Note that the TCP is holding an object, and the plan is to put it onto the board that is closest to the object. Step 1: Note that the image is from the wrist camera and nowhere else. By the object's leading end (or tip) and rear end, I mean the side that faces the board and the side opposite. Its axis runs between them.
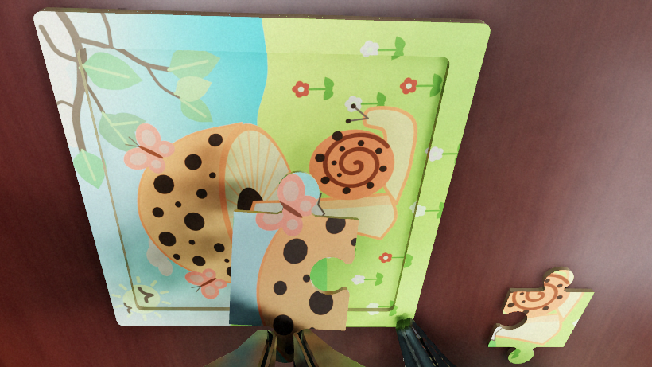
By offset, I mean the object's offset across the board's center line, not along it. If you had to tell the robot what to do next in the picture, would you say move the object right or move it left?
I'd say move it left.
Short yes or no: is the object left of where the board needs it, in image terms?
No
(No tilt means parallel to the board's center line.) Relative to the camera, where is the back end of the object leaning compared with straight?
Toward the camera
